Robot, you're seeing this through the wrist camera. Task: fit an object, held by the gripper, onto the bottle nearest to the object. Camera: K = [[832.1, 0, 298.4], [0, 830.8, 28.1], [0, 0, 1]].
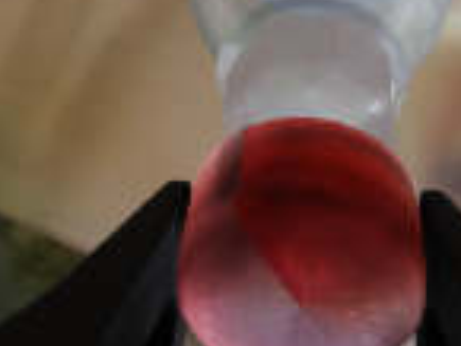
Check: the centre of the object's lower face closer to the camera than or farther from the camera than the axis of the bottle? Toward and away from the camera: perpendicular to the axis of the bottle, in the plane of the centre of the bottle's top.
Farther

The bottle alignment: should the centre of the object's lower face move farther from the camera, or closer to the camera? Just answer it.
Closer
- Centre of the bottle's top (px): (308, 133)
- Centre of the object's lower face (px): (304, 210)
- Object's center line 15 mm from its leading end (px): (302, 292)
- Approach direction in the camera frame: [0.05, -0.50, 0.86]
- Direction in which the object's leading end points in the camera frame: [0.03, -0.50, 0.87]
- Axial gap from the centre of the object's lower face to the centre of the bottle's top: 11.7 mm
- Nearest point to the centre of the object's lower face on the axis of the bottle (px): (305, 185)
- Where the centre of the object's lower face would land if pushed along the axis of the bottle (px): (307, 158)
